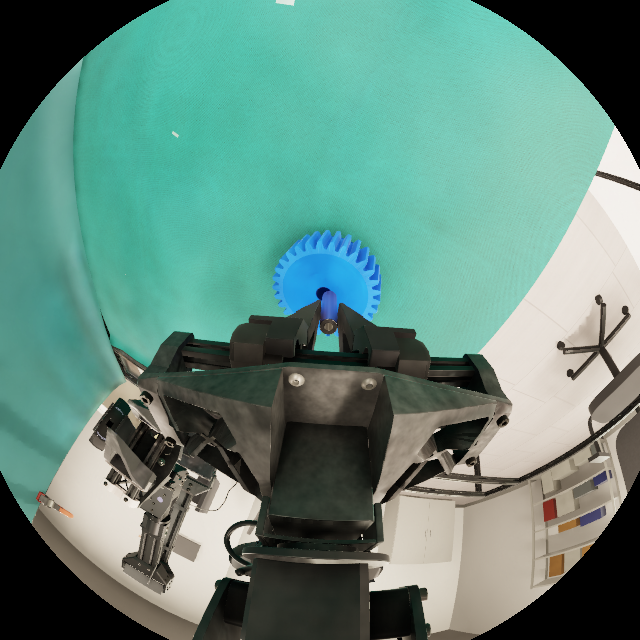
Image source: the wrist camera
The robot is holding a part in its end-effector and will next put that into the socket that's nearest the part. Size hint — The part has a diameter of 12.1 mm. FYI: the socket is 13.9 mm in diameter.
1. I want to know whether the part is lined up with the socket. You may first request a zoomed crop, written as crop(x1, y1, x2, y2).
crop(260, 270, 360, 370)
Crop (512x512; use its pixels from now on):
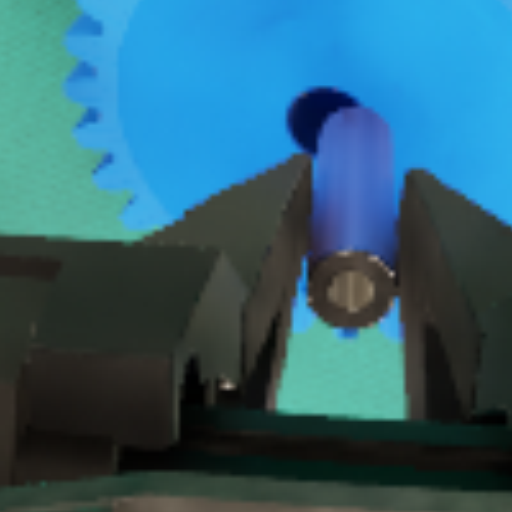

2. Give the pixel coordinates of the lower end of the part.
(355, 139)

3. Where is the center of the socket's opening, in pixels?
(328, 125)

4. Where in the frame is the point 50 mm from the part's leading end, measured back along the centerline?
(351, 279)

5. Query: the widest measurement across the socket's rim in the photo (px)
81 px

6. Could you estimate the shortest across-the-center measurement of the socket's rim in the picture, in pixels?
67 px

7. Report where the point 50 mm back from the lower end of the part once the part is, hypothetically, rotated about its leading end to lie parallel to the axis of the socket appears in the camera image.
(282, 333)

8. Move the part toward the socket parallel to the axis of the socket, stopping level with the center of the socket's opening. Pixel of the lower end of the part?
(359, 130)

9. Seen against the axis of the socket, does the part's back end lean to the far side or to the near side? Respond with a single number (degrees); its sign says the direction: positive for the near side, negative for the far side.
14

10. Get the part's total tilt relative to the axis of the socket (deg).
15°
